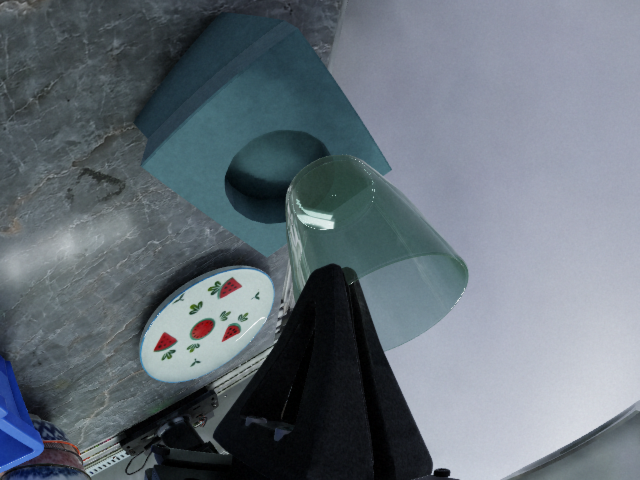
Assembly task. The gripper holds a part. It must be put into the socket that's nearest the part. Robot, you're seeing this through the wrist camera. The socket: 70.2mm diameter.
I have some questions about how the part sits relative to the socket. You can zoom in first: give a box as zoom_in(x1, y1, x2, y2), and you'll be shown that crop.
zoom_in(120, 50, 470, 400)
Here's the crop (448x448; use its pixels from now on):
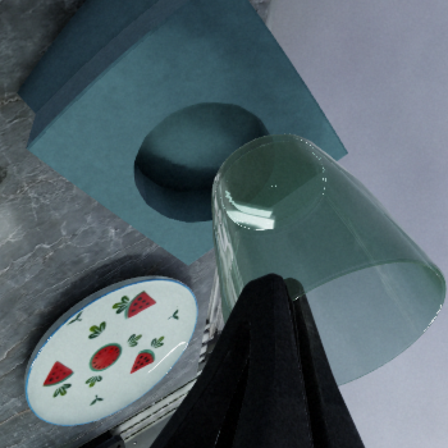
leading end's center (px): [270, 184]
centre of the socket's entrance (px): [206, 167]
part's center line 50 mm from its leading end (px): [306, 256]
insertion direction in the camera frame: [-0.29, -0.69, 0.66]
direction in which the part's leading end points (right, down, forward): [-0.27, -0.69, 0.67]
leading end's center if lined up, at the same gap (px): [211, 180]
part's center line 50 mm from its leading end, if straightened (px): [308, 256]
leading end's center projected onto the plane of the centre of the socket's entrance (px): [264, 172]
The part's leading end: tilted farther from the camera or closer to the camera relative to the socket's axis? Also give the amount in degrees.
farther, 1°
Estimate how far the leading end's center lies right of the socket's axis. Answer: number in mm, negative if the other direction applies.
25.3
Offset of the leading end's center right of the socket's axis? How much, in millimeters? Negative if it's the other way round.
25.3
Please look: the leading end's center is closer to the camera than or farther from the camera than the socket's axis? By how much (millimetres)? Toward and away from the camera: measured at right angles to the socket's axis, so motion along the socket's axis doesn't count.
farther, 17.7 mm
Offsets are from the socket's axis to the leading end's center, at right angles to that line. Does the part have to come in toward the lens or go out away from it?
in
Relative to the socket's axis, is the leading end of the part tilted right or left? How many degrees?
right, 1°
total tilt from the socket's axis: 1°
